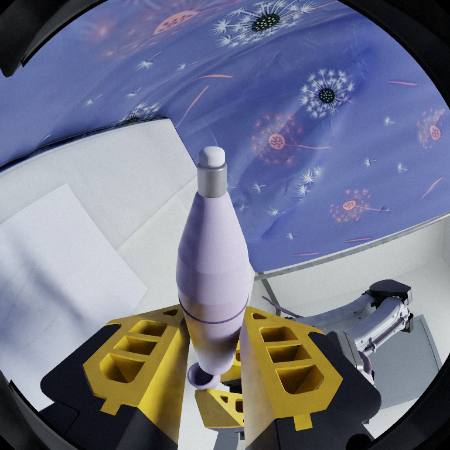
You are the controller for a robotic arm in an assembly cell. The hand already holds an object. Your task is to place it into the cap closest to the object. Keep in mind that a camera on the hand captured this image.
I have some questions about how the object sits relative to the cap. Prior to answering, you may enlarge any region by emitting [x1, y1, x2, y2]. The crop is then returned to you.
[180, 320, 290, 430]
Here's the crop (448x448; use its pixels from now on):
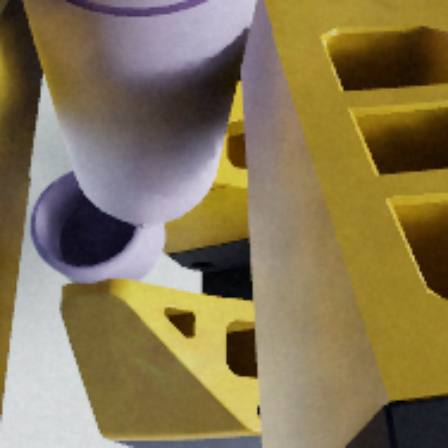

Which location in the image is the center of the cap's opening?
(86, 218)

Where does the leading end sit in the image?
(146, 181)

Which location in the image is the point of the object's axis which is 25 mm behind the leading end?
(144, 139)

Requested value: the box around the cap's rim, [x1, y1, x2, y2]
[35, 171, 138, 266]

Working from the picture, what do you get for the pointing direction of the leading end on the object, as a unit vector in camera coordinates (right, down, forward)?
[-0.03, 0.79, 0.61]

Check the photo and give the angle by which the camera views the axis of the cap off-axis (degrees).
27

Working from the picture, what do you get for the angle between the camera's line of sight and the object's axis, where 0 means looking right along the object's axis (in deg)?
14

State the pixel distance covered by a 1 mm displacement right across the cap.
5.6

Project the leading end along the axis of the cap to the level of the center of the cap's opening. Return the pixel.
(154, 192)

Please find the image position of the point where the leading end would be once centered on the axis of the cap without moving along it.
(75, 208)

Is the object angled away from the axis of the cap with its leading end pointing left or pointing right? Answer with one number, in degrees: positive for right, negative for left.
-16

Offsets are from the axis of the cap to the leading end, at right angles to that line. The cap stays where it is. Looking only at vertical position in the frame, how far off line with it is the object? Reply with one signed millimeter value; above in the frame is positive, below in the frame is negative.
+4.4 mm

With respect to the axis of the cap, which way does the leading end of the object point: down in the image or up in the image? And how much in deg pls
7° up

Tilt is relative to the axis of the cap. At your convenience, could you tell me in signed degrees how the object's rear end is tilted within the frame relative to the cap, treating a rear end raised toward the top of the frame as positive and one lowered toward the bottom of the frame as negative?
-7°

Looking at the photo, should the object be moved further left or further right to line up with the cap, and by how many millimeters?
Further left, 11.9 mm

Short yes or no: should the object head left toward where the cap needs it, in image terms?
Yes
